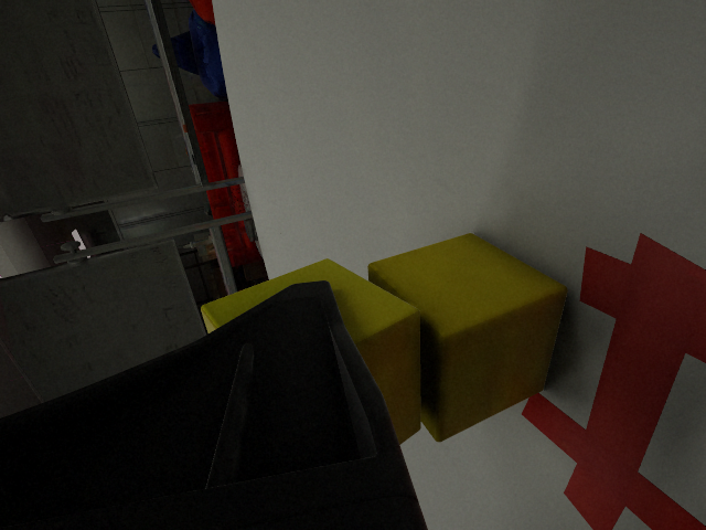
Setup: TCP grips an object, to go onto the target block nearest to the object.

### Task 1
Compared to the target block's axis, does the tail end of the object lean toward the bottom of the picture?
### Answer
yes

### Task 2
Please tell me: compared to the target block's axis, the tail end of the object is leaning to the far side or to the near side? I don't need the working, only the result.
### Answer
near side

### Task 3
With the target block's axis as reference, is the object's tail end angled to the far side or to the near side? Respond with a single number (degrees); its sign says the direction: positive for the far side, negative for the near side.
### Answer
-10

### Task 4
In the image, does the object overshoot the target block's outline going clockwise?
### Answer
No.

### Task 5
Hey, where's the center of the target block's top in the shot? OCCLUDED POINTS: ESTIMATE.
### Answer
(399, 349)

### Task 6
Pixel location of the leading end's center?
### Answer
(372, 338)

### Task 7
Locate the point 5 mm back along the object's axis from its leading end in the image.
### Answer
(361, 344)

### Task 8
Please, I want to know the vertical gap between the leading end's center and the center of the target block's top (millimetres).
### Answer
8.3 mm

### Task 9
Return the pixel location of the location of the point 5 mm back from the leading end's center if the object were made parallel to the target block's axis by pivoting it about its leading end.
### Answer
(360, 343)

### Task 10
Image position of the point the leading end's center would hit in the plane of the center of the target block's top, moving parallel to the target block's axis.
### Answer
(392, 331)

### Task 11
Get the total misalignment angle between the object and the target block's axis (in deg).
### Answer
12°
